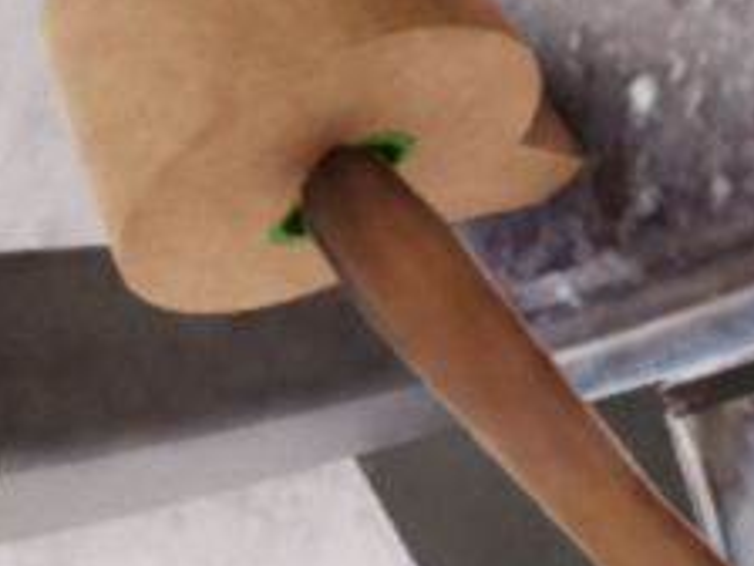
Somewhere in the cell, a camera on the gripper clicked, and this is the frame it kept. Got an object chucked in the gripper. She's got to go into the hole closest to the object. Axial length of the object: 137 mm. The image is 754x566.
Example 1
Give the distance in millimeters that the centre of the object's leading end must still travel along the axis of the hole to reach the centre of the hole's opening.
1.1 mm
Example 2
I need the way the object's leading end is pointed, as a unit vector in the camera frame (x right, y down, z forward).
[-0.63, -0.68, 0.38]
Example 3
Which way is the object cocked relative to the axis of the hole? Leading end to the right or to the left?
Left
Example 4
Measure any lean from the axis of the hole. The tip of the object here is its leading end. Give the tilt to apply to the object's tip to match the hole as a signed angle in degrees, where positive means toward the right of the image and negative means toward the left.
+10°
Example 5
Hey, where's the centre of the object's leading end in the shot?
(318, 163)
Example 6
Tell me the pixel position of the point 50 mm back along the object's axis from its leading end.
(531, 418)
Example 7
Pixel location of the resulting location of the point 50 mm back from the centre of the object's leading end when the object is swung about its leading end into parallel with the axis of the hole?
(476, 453)
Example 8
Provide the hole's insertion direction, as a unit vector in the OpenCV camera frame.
[-0.47, -0.75, 0.46]
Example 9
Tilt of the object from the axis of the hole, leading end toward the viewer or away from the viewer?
Toward
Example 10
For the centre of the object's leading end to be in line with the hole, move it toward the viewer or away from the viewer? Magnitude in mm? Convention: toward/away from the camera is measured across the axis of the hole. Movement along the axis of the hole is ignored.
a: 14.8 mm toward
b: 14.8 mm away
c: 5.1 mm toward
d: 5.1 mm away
b
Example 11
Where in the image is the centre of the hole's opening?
(340, 191)
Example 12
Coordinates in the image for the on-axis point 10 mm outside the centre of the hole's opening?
(367, 240)
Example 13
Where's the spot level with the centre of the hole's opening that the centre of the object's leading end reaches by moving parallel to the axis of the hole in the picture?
(315, 157)
